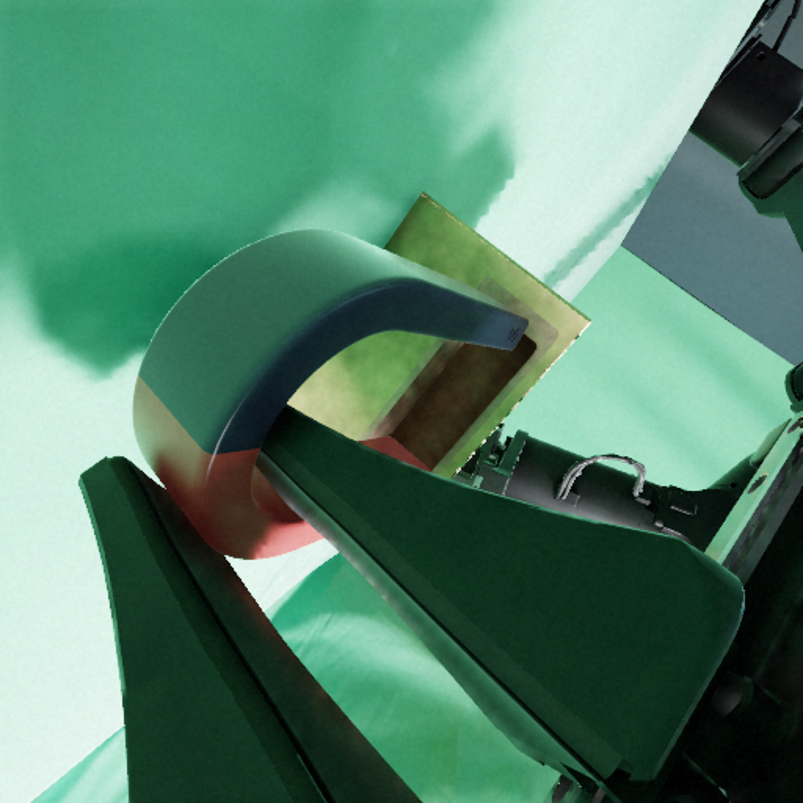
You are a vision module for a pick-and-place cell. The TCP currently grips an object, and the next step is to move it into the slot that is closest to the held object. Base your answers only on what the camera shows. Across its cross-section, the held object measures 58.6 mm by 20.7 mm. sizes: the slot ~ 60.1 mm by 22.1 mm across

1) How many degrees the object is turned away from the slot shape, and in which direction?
8.4° counterclockwise

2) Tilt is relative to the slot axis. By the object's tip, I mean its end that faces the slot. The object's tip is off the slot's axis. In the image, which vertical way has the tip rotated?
Down

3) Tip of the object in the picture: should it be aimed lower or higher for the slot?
higher

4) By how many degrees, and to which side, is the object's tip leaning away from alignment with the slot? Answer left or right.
13.7 degrees, right

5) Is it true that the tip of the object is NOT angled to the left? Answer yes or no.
yes

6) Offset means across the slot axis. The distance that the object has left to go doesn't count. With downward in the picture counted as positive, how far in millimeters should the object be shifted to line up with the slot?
+2 mm

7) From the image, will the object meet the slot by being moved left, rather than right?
Yes
